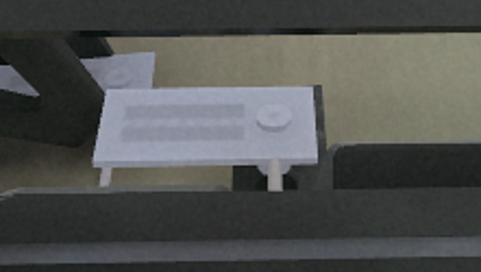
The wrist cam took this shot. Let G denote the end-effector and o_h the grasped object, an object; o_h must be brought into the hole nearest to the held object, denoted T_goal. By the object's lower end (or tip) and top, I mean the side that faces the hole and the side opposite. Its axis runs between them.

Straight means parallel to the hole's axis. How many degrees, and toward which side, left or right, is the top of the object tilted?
5 degrees, right
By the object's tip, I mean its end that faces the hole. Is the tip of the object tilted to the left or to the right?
The tip is tilted to the left.
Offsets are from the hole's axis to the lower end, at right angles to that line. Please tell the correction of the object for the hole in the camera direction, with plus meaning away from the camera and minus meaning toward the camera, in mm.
-3 mm
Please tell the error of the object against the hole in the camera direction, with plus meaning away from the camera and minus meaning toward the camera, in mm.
+3 mm
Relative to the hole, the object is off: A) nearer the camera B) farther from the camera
B
